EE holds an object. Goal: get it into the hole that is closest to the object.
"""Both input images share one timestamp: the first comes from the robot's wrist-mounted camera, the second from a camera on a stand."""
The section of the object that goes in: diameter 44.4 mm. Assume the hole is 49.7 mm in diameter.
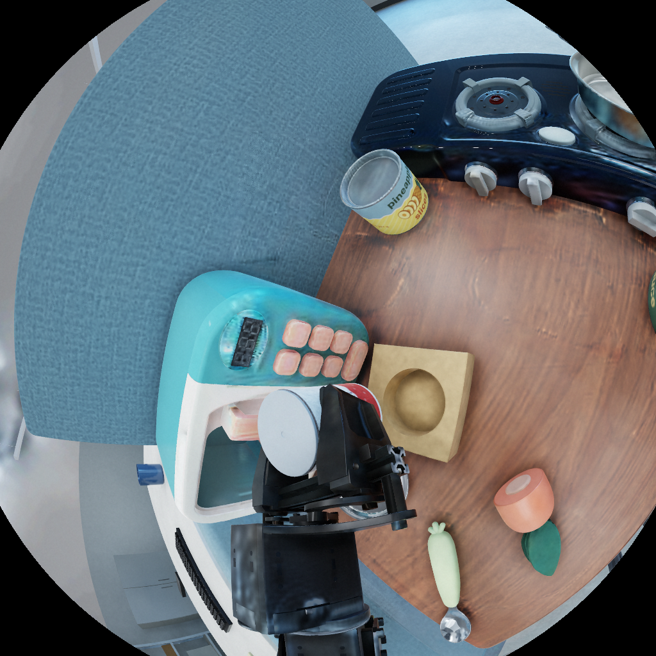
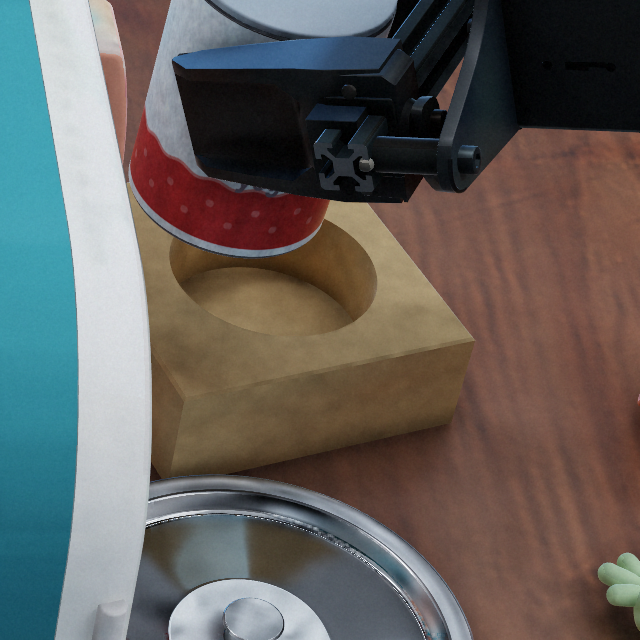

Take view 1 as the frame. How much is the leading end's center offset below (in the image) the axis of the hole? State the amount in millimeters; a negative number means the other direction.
+1.2

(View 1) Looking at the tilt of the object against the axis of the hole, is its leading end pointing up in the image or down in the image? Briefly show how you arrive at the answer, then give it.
Leading end at (353, 415)
50 mm back along its center line: (297, 430)
If it were straight, that would be at (294, 423)
The difference has a component of 7.2 px down in the image
At about 1.9 px/mm, that's 7.2 / 1.9 = 3.8 mm
Its tail end leans asin(3.8 / 50) = 4° that way, so its leading end points up in the image
Answer: up

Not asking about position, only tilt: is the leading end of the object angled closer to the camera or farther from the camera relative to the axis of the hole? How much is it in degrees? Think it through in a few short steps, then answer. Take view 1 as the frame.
If it were straight, the object would be seen about 38° from end-on
It's seen about 37° from end-on
Its tail end leans 38 - 37 = 1° closer to the camera, so its leading end points farther from the camera
Answer: 1° farther

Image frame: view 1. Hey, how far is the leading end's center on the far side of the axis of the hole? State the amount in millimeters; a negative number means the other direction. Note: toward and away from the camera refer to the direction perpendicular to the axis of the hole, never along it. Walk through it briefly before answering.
View 1: leading end at (353, 415), hole at (412, 402)
View 2: leading end at (226, 193), hole at (273, 267)
Let g be the gap along the axis, d the offset away from view 1's camera, and s the offset downward in view 1
s ≈ 1.2 mm
In view 1 it looks 39.2 mm out along the axis: 0.42 g + 0.91 d - 0.01 s = 39.2
In view 2 it looks 13.5 mm out along the axis: 0.79 g - 0.51 d - 0.33 s = 13.5
Solving: g = 35.0 mm, d = 26.9 mm
Answer: +26.9
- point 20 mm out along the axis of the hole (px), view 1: (399, 405)
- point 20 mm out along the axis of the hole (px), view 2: (288, 200)
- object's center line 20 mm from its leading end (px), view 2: (247, 122)
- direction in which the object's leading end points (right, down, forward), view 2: [-0.25, 0.73, 0.64]
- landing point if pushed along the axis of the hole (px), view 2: (202, 315)
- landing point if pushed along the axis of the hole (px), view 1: (381, 410)
